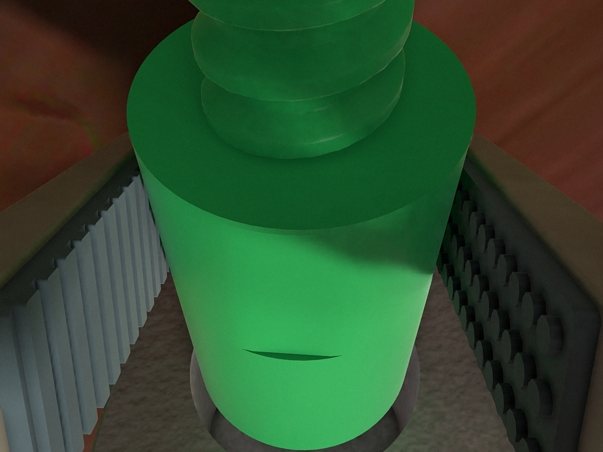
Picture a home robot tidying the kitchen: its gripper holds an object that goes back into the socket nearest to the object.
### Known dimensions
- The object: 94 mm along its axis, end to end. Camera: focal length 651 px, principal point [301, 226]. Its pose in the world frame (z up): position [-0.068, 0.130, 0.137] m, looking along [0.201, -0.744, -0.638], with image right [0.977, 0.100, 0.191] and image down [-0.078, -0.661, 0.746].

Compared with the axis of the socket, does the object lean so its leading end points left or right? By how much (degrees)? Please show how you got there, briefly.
Leading end at [303, 346]
50 mm back along its center line: [301, 184]
If it were straight, that would be at [303, 171]
The difference has a component of 1.4 px left
At about 6.96 px/mm, that's 1.4 / 6.96 = 0.2 mm
Its tail end leans asin(0.2 / 50) = 0° that way
Final answer: 0 degrees

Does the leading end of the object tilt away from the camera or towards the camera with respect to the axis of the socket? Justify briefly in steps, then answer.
Leading end at [303, 346]
50 mm back along its center line: [301, 184]
If it were straight, that would be at [303, 171]
The difference has a component of 12.8 px towards the camera
At about 4.96 px/mm, that's 12.8 / 4.96 = 2.6 mm
Its tail end leans asin(2.6 / 50) = 3° that way, so its leading end points away from the camera
Final answer: Away

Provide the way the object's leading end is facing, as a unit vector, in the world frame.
[0.12, -0.99, -0.05]

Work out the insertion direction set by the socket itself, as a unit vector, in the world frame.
[0.10, -0.99, 0.00]

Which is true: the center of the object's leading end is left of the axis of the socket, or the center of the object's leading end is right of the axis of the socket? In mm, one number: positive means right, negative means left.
-0.2

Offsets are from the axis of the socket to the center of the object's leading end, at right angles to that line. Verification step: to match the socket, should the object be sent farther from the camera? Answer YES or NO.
NO

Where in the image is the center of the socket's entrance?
[304, 363]

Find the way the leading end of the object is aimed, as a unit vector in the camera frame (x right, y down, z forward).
[0.01, 0.61, 0.79]

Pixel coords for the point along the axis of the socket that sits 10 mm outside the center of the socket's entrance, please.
[304, 337]

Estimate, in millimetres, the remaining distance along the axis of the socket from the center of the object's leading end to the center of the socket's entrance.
3.3 mm

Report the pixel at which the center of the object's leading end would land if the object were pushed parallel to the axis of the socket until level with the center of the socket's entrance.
[303, 354]
